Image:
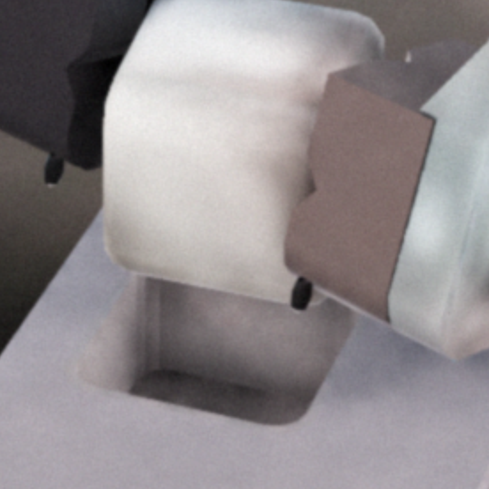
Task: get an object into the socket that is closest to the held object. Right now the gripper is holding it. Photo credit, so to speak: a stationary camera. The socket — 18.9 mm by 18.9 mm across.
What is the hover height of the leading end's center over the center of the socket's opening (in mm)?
10.8 mm
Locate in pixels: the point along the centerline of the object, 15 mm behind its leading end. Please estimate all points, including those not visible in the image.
(245, 81)
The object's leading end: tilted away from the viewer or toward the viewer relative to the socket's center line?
Away
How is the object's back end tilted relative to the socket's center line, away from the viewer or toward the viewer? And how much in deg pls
Toward, 5.3 degrees
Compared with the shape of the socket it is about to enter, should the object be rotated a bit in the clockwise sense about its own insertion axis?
Yes
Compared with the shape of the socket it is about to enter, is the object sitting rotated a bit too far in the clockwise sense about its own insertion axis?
No
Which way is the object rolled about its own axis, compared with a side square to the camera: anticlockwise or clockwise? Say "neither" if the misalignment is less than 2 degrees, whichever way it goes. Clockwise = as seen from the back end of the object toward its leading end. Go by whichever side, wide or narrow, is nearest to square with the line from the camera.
Clockwise
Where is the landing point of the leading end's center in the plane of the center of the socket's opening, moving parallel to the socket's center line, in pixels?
(238, 351)
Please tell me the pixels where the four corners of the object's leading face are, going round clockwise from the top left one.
(161, 154), (377, 194), (326, 324), (100, 280)
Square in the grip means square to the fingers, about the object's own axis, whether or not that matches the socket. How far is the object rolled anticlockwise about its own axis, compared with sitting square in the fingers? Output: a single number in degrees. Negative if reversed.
22.4
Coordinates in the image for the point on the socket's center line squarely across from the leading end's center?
(221, 226)
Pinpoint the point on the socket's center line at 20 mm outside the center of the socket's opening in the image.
(223, 126)
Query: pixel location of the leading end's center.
(241, 236)
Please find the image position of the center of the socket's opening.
(218, 340)
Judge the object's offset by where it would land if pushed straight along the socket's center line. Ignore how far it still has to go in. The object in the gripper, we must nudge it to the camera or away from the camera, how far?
Away from the camera, 1.4 mm.
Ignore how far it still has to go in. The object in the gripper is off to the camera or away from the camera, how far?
To the camera, 1.4 mm.
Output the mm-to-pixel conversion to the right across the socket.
12.6
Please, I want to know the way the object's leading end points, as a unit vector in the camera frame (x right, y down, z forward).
[0.03, 0.82, 0.57]
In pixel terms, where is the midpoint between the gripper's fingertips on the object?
(226, 214)
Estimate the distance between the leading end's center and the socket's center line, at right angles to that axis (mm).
2.1 mm
